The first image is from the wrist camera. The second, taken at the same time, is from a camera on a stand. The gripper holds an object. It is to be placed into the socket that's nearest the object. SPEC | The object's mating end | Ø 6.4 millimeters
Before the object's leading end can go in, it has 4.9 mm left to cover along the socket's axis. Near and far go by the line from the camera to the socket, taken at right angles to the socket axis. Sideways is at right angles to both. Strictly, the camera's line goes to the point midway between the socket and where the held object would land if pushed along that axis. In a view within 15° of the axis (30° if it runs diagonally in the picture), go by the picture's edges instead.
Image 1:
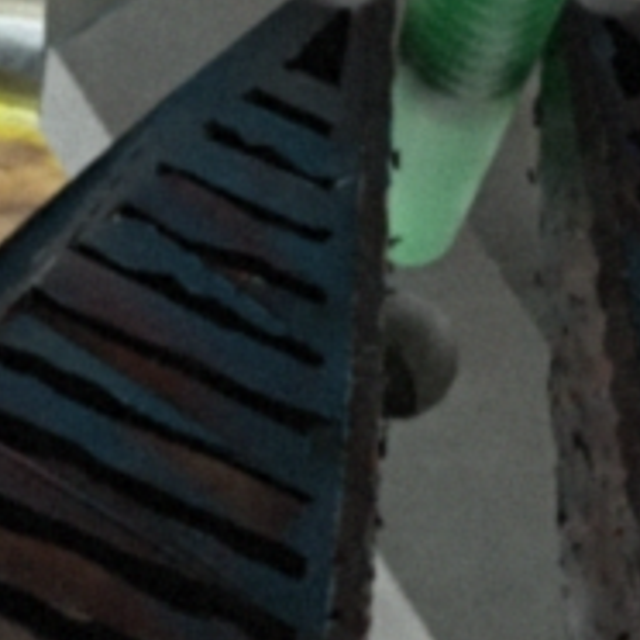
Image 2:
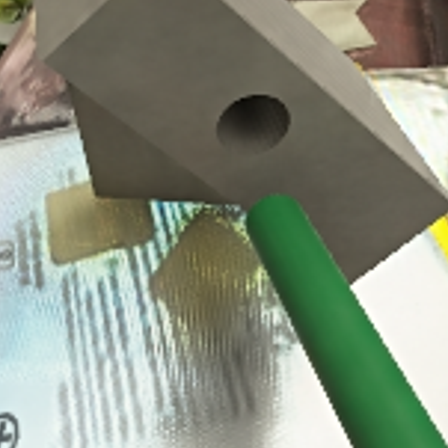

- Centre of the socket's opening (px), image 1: (397, 353)
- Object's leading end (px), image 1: (410, 216)
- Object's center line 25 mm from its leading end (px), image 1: (426, 165)
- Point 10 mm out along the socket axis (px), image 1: (415, 332)
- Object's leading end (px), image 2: (271, 215)
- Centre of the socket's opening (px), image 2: (253, 125)
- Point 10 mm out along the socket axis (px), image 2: (284, 195)
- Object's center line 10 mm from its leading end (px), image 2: (313, 292)
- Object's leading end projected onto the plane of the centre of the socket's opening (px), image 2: (256, 181)
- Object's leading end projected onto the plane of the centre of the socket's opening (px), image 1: (401, 228)
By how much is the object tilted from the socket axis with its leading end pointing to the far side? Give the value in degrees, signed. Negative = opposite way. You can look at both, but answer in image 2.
2
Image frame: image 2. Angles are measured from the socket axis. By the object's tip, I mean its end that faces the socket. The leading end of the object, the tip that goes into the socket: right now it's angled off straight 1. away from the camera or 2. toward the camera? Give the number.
1
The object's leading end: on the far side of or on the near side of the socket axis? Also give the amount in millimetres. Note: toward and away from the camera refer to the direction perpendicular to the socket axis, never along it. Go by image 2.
7.7 mm to the far side
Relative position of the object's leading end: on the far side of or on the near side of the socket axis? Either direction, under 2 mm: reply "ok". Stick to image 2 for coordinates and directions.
Far side
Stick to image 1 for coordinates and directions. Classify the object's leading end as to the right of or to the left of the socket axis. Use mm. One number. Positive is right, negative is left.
0.6
